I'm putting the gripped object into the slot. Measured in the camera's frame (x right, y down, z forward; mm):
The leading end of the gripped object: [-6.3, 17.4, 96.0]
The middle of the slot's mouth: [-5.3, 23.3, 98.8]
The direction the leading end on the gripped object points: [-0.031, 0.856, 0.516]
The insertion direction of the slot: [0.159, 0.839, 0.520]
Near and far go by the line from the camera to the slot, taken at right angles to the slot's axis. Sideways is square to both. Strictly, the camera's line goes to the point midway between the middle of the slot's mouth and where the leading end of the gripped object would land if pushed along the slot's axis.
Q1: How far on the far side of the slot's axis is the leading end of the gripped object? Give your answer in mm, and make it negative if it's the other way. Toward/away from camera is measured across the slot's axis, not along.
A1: 0.7

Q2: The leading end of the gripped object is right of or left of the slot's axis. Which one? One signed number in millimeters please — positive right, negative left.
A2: 0.2

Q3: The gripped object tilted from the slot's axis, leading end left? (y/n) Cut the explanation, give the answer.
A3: Yes
